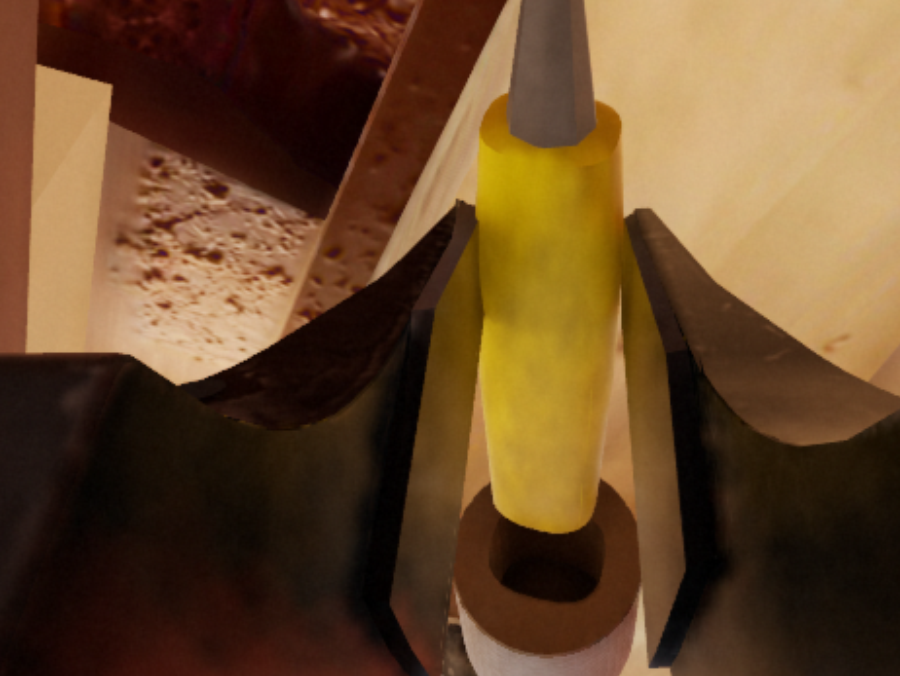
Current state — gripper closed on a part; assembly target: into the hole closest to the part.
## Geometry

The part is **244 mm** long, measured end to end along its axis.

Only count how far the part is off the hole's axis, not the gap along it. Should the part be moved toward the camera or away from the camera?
toward the camera
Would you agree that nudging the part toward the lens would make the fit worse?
No
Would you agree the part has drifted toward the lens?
No
